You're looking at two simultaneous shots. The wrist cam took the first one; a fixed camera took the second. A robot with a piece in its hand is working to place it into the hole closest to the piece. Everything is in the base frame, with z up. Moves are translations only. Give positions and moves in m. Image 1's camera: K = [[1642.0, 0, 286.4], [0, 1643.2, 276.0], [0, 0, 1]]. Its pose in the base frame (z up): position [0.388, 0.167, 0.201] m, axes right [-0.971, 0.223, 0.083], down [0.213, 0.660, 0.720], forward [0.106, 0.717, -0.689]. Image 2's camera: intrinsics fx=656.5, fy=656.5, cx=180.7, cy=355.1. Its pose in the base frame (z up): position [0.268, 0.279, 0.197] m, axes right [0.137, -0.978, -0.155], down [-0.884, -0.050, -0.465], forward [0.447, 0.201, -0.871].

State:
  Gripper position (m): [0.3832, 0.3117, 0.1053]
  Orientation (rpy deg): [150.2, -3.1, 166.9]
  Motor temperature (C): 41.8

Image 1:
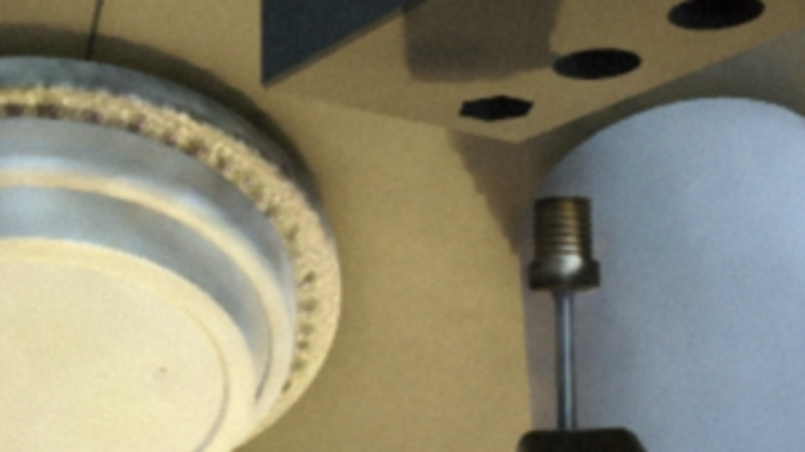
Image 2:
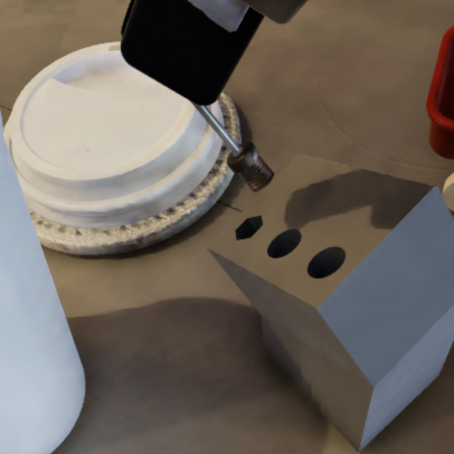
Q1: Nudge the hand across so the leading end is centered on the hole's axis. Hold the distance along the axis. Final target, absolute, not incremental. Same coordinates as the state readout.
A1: [0.3788, 0.3141, 0.1049]
